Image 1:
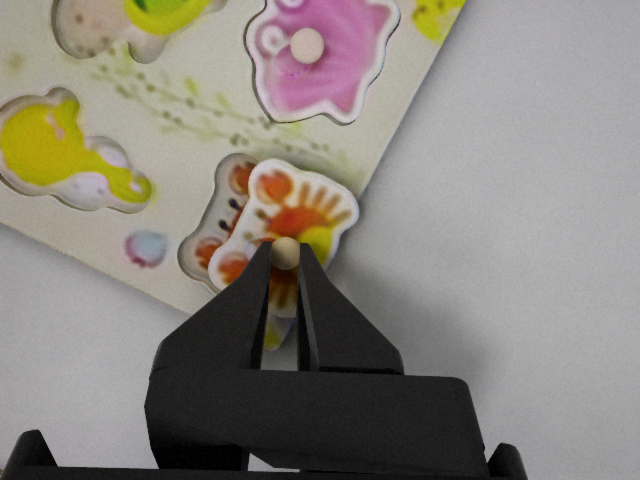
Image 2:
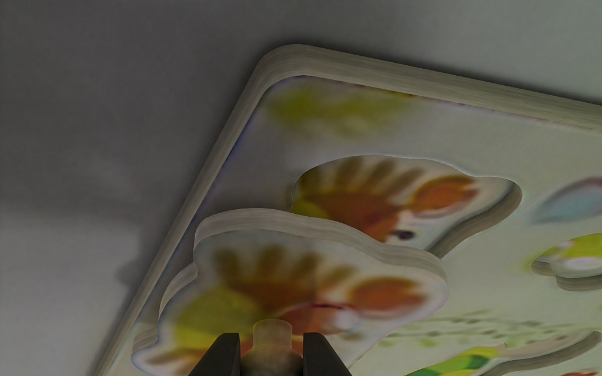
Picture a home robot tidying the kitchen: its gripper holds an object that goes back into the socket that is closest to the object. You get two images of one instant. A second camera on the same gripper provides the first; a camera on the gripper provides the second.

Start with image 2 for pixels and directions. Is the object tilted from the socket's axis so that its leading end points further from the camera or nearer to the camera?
Further
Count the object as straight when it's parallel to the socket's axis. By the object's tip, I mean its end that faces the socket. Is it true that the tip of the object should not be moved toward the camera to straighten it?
No
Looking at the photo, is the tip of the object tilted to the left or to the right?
To the right.
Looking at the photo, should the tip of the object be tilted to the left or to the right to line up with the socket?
To the left.
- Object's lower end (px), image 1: [282, 239]
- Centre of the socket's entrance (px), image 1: [245, 232]
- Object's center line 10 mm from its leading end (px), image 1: [282, 247]
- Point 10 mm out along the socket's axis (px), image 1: [240, 237]
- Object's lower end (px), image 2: [280, 313]
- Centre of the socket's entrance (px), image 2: [358, 253]
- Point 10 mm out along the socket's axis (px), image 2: [368, 302]
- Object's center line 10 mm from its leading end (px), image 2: [279, 365]
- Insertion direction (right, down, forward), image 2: [-0.14, -0.83, 0.54]
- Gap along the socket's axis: 9.7 mm
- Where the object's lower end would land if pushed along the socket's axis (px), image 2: [273, 265]
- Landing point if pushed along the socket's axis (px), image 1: [285, 234]
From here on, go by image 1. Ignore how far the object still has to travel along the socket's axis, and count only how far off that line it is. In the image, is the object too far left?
No
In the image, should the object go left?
Yes
